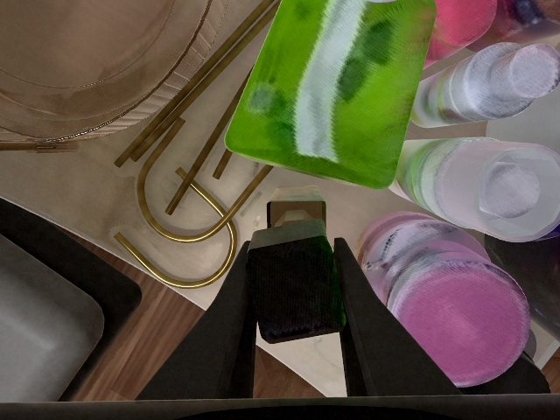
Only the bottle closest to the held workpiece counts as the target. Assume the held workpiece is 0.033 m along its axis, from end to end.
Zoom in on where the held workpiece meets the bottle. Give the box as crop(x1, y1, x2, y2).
crop(190, 180, 350, 340)
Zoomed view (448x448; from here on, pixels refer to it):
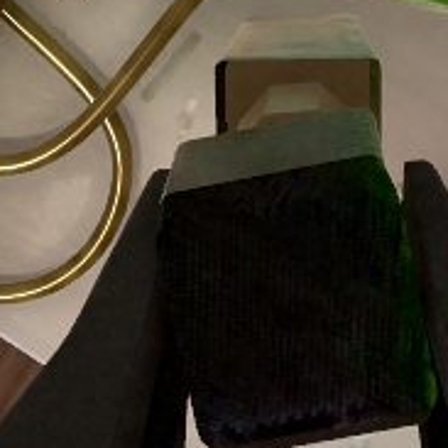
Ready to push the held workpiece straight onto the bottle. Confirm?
Yes. It's lined up and straight, so guide it straight on.
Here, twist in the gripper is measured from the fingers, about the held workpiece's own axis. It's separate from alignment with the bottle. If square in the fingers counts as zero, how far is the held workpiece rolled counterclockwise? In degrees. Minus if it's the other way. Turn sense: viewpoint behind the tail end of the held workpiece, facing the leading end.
9
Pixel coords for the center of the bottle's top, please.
[297, 176]
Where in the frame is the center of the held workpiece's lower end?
[294, 233]
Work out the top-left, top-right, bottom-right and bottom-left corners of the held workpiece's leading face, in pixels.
[172, 143], [372, 104], [414, 321], [219, 357]
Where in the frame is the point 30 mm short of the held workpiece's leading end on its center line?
[296, 308]
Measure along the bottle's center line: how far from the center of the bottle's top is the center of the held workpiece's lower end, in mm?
Can't tell exactly from nearly end-on: roughly 26 to 46 mm. A look from the side would settle it.
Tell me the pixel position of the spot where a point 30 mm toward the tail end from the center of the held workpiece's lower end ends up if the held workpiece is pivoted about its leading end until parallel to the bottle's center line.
[292, 310]
